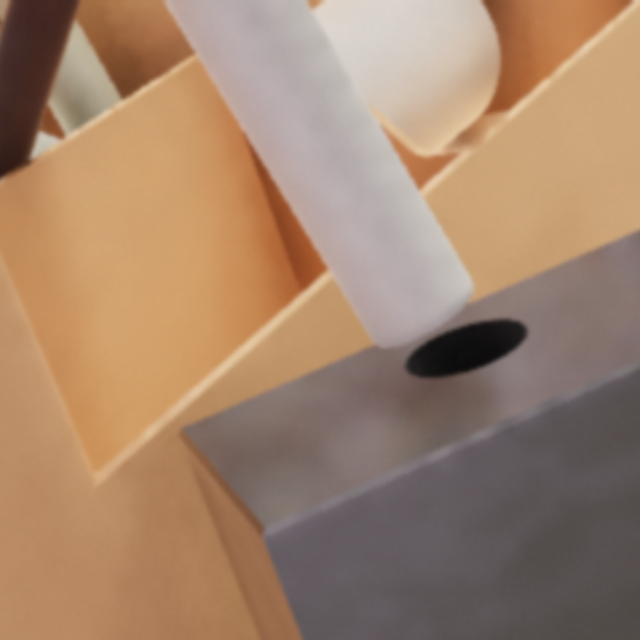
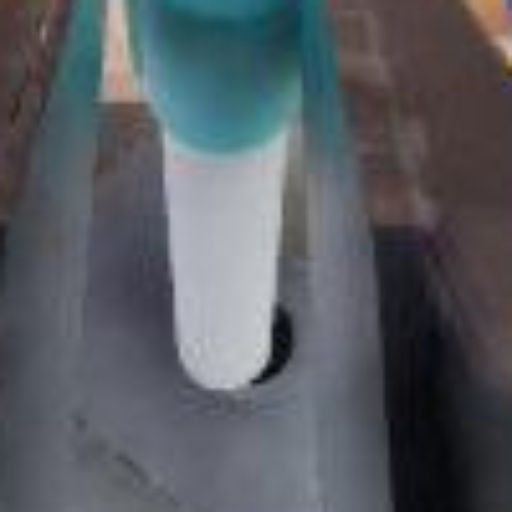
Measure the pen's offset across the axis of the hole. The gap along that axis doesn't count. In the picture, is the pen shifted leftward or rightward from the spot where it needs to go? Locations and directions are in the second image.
It's shifted leftward.
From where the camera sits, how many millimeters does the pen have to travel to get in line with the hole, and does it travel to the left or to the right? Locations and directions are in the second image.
3.4 mm, to the right
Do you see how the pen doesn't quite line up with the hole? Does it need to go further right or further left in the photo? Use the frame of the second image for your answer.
It needs to go further right.
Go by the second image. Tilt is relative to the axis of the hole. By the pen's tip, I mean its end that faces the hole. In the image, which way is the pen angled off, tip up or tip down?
Tip down
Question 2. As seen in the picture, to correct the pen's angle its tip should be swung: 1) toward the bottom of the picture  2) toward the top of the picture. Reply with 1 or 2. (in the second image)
2
